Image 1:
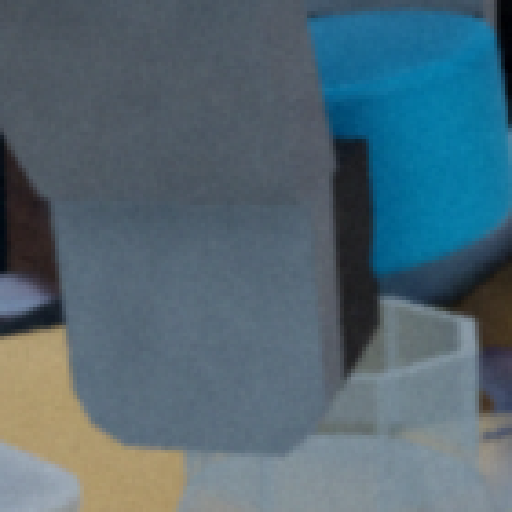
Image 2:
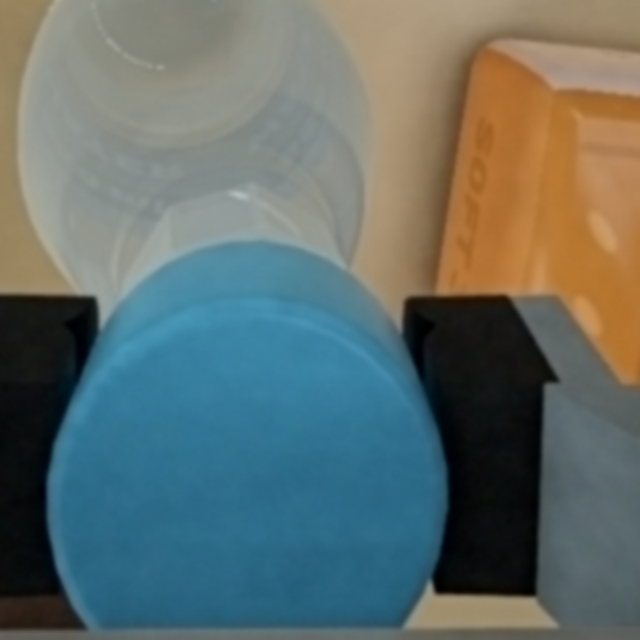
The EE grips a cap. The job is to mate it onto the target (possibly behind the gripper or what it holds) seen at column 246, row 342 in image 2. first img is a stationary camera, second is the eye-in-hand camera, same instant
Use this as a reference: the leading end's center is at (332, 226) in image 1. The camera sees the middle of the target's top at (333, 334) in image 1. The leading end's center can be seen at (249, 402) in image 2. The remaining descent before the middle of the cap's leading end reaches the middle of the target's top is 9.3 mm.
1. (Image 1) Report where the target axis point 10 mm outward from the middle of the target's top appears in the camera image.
(331, 216)

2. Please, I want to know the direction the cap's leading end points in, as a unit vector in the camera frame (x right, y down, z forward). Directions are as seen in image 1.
[0.15, 0.97, 0.19]

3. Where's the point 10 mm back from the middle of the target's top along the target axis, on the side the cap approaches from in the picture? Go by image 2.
(259, 402)

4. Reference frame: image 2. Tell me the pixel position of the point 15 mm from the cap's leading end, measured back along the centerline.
(248, 507)

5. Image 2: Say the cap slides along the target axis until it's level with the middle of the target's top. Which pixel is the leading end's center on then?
(238, 346)

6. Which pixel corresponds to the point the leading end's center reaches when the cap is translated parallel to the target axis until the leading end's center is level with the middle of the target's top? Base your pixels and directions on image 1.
(334, 337)

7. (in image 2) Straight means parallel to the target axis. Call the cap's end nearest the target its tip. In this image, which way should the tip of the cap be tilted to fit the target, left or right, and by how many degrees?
Left, 6 degrees

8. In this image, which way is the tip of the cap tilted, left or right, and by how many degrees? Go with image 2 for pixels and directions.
Right, 6 degrees

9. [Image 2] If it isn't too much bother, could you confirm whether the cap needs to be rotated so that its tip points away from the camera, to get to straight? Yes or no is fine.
No

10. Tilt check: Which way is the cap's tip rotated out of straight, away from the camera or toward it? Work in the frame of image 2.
The tip is rotated 7° away from the camera.
